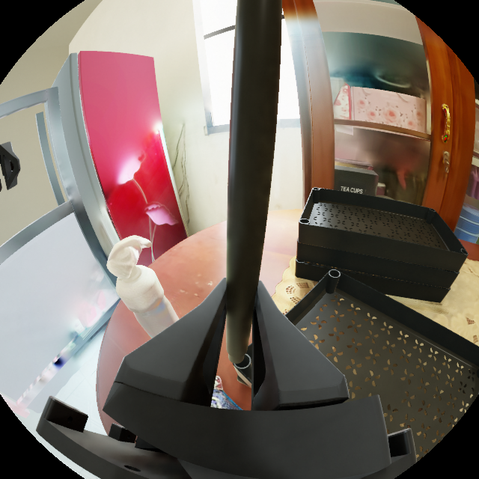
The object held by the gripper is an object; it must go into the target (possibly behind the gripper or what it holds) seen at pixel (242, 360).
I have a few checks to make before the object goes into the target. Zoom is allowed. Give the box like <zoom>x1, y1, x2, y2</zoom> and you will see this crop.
<zoom>190, 320, 290, 420</zoom>
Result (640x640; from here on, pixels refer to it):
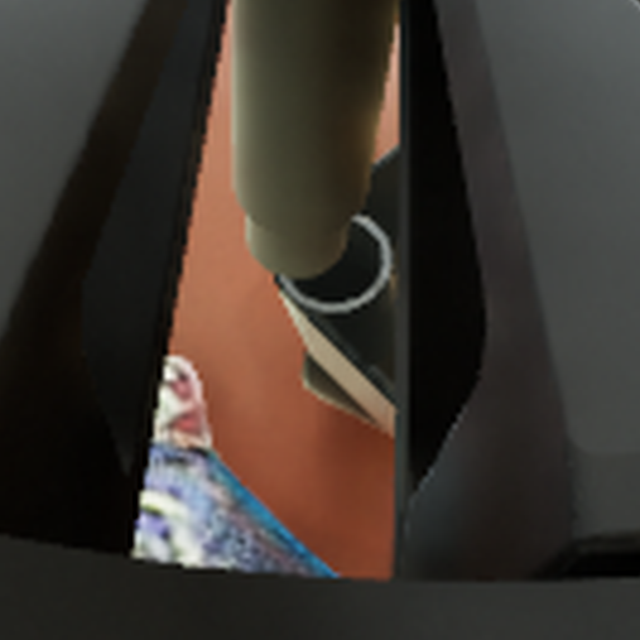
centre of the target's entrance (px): [334, 261]
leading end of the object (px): [296, 235]
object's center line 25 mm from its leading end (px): [303, 153]
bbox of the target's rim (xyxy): [287, 220, 380, 301]
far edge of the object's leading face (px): [285, 193]
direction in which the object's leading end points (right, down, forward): [-0.05, 0.85, 0.52]
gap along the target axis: 21.1 mm
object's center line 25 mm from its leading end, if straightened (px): [272, 156]
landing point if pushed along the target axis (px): [312, 289]

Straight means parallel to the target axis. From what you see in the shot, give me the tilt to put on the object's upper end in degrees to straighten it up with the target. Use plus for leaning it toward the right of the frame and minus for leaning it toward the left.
-8°

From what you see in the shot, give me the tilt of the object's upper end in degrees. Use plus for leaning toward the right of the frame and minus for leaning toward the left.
8°

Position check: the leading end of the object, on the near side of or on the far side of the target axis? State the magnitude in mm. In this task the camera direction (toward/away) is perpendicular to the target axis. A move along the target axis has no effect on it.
3.8 mm to the near side
